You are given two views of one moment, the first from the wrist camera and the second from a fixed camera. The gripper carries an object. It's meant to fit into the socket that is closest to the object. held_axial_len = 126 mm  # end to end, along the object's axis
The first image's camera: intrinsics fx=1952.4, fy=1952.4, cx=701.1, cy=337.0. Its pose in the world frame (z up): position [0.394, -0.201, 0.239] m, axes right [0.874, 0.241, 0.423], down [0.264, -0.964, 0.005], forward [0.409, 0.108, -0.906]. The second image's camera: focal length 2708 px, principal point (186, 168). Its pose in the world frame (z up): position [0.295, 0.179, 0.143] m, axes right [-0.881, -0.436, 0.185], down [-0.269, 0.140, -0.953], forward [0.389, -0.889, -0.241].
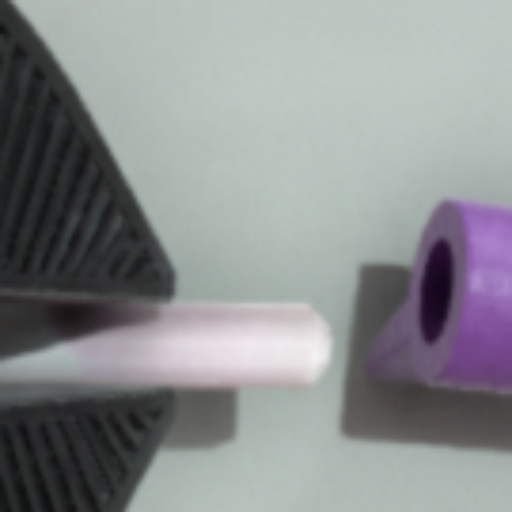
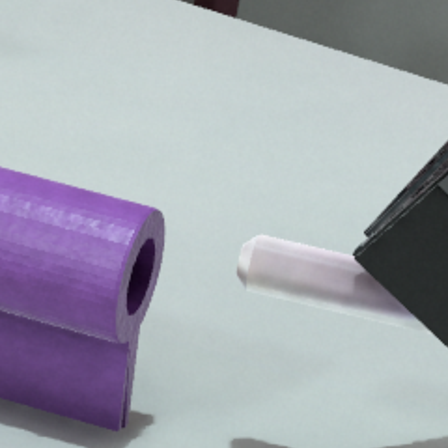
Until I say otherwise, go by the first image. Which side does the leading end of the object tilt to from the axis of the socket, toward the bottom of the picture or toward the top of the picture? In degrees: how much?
6 degrees up

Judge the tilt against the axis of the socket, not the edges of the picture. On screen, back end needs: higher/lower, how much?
Higher, 6°
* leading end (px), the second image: (240, 259)
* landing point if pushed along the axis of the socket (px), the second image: (161, 238)

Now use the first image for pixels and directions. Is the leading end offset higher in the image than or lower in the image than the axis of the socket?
lower
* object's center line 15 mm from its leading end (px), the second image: (336, 281)
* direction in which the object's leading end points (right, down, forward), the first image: [0.90, 0.01, 0.43]

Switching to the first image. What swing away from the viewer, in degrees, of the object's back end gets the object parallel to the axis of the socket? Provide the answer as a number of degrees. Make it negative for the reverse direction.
+1
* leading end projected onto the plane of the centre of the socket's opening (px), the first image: (440, 359)

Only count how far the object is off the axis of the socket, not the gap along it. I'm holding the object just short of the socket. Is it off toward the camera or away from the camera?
It's off toward the camera.

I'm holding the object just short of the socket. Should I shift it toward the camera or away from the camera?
I should shift it away from the camera.
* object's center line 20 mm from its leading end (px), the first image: (134, 344)
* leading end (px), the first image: (325, 346)
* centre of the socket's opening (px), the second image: (140, 276)
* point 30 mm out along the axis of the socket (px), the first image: (164, 256)
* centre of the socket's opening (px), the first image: (436, 291)
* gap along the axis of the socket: 12.9 mm
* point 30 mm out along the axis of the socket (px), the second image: (329, 328)
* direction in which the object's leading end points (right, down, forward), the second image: [-0.96, -0.22, 0.16]

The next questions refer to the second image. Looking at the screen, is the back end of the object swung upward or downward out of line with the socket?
upward

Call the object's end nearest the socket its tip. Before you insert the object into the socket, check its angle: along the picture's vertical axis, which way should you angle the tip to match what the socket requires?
Up

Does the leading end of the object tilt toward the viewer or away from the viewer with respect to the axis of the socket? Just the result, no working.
toward

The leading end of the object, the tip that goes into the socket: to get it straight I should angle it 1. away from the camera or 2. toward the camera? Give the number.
1
